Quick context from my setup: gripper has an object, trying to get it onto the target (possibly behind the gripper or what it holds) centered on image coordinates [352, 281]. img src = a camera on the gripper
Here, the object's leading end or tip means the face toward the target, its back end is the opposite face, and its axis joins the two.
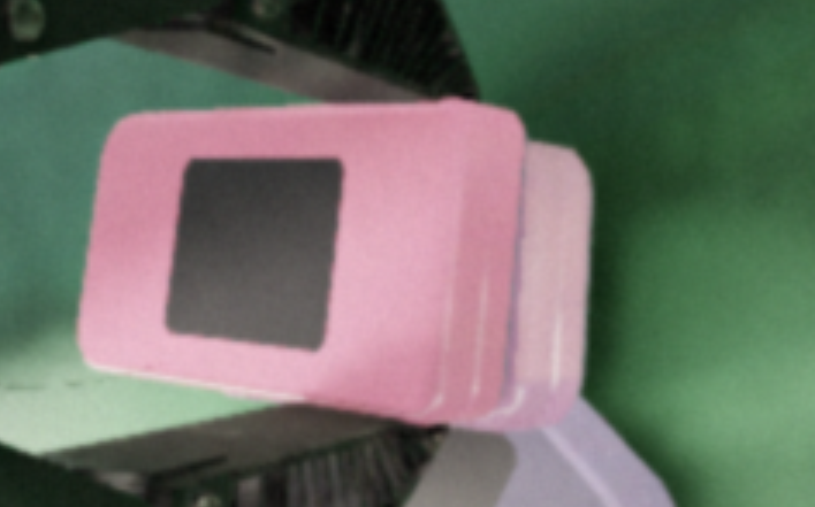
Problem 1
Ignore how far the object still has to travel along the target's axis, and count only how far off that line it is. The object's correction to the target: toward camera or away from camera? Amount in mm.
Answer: Away from camera, 2.8 mm.
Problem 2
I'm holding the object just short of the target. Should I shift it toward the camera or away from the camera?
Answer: I should shift it away from the camera.
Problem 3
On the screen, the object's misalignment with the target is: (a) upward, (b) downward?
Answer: (a) upward
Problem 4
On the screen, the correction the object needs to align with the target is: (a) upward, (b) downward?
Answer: (b) downward
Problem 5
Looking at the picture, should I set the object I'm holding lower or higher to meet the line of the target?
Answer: lower
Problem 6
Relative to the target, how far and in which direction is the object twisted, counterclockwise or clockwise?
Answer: It's twisted 2° clockwise.
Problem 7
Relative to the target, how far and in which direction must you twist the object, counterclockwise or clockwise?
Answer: Twist it 2° counterclockwise.
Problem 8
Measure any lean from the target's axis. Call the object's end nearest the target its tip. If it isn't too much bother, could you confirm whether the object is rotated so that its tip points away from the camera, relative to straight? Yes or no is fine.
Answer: Yes
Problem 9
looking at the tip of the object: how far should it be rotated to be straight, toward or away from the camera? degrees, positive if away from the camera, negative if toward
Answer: -7°
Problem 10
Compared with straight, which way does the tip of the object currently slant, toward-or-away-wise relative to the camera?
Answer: Away from the camera
